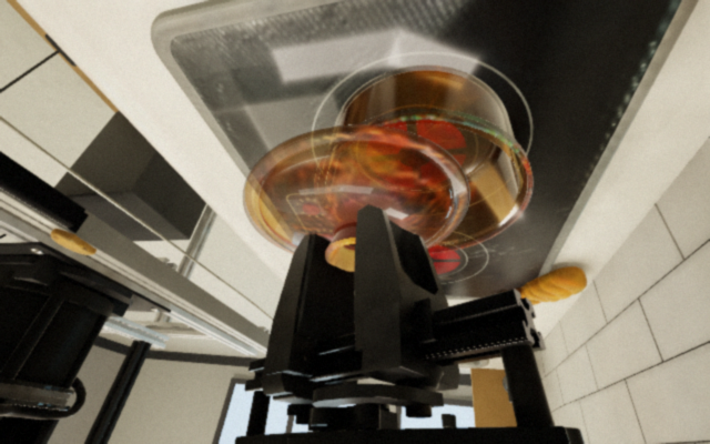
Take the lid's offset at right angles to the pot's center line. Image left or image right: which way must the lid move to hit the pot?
Image right
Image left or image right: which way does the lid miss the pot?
Image left
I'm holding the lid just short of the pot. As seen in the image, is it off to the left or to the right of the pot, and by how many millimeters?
To the left, 23.8 mm
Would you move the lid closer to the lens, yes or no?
No
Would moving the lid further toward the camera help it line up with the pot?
No
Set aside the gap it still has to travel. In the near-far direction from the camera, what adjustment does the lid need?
Move it farther from the camera.
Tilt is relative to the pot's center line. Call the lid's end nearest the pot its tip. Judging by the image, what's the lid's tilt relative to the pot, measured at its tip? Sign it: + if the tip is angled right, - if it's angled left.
-7°
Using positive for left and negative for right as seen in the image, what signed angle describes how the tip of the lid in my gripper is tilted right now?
7°
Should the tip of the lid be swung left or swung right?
It should be swung right.
